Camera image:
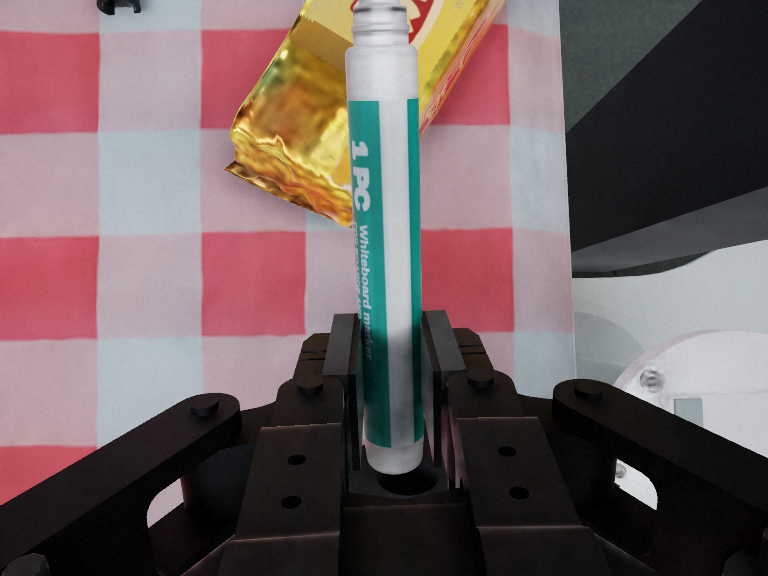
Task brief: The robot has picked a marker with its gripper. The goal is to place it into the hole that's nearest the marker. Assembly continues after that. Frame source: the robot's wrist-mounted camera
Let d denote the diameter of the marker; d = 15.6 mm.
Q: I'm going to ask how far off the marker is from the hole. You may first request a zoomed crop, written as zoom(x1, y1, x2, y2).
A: zoom(250, 270, 540, 560)
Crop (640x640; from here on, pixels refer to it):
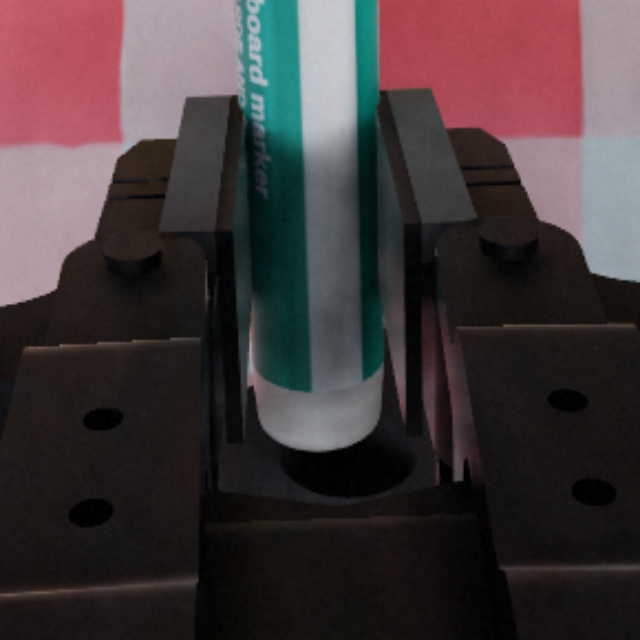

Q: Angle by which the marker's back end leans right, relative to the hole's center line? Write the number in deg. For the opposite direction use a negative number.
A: -1

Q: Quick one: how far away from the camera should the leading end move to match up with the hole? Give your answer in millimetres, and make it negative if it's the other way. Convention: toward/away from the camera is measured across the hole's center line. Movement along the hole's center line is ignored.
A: -3.2

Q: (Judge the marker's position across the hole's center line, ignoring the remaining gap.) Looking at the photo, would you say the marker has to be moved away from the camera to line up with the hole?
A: No

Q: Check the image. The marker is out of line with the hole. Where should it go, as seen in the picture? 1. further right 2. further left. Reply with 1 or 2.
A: 1

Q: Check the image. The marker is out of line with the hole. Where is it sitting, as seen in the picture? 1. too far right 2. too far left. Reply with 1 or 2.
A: 2
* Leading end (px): [319, 419]
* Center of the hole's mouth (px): [347, 452]
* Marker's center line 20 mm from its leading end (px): [314, 270]
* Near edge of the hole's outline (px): [349, 498]
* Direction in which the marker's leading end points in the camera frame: [0.03, 0.94, 0.33]
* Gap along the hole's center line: 2.2 mm
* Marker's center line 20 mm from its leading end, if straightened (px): [316, 272]
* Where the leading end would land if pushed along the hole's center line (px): [319, 435]
